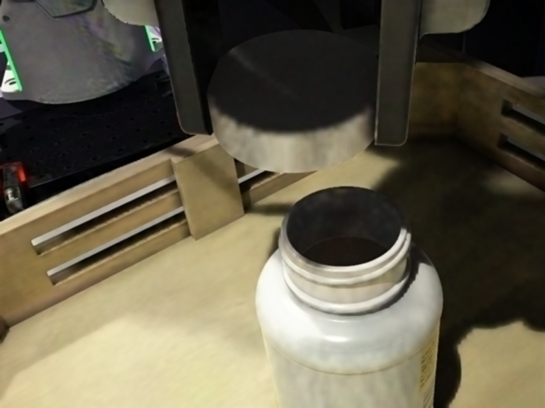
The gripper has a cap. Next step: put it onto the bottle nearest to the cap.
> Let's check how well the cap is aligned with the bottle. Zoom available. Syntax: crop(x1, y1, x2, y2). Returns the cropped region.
crop(190, 40, 500, 350)
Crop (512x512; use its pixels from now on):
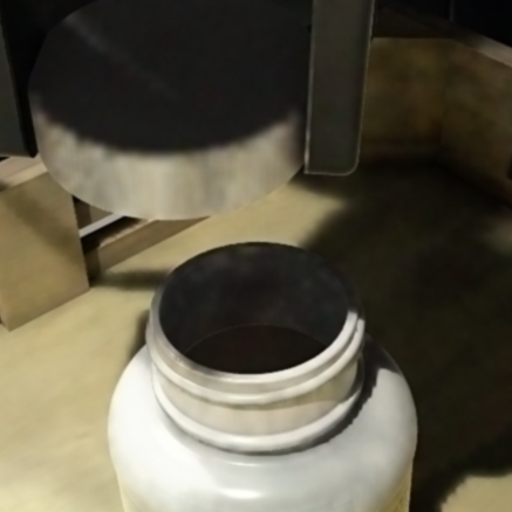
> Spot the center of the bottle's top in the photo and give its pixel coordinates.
[252, 305]
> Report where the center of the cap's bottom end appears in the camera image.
[176, 123]
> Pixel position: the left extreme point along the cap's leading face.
[36, 132]
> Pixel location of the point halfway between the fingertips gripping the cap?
[176, 128]
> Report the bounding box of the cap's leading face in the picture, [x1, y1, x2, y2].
[36, 42, 318, 220]
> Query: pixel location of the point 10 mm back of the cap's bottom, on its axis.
[172, 66]
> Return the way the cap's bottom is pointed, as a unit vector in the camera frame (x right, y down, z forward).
[0.08, 0.68, 0.72]
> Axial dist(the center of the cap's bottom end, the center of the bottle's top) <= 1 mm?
no
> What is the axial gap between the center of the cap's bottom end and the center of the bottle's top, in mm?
38.3
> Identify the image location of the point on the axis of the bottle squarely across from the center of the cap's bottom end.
[240, 112]
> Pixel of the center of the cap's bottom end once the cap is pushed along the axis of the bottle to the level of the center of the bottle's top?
[197, 316]
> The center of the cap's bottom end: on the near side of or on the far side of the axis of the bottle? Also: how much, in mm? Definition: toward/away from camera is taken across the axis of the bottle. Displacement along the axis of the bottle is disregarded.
1.4 mm to the near side
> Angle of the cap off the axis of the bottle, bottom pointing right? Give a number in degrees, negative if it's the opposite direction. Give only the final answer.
-2.3
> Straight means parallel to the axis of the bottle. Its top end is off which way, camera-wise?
Toward the camera.
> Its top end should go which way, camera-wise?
Away from the camera.
